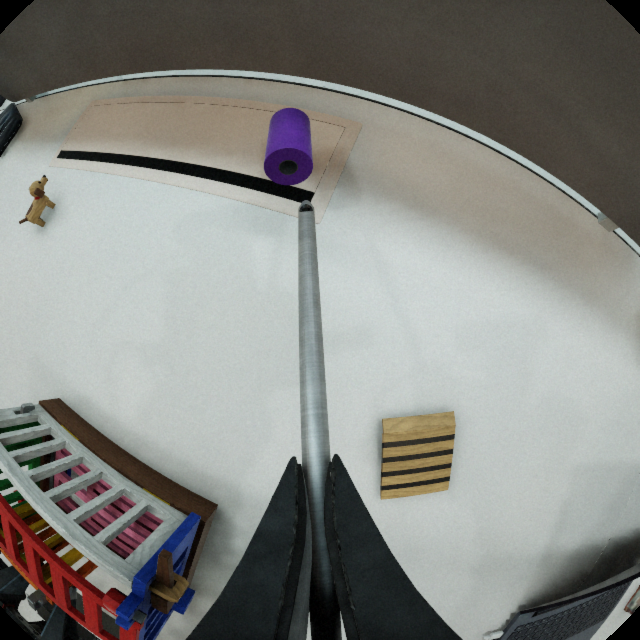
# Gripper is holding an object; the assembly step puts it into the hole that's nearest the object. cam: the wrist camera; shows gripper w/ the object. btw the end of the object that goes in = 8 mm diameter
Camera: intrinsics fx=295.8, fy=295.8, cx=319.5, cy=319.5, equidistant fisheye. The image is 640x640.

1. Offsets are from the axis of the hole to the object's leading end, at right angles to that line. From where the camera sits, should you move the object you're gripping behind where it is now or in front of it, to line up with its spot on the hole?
Behind
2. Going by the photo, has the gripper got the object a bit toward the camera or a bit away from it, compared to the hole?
A bit toward the camera, 1.9 mm.
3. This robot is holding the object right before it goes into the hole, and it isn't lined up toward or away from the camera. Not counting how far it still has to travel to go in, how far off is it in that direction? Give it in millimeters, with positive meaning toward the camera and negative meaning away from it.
+1.9 mm
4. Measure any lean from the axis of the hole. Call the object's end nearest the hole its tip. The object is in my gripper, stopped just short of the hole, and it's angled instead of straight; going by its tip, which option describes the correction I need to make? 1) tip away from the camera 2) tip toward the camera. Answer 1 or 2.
2
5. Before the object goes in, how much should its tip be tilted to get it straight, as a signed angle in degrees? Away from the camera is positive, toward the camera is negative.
-11°
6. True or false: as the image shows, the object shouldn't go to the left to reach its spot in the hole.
False
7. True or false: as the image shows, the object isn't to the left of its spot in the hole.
True
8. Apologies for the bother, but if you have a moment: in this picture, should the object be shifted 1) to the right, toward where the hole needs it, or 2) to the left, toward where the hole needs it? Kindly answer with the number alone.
2
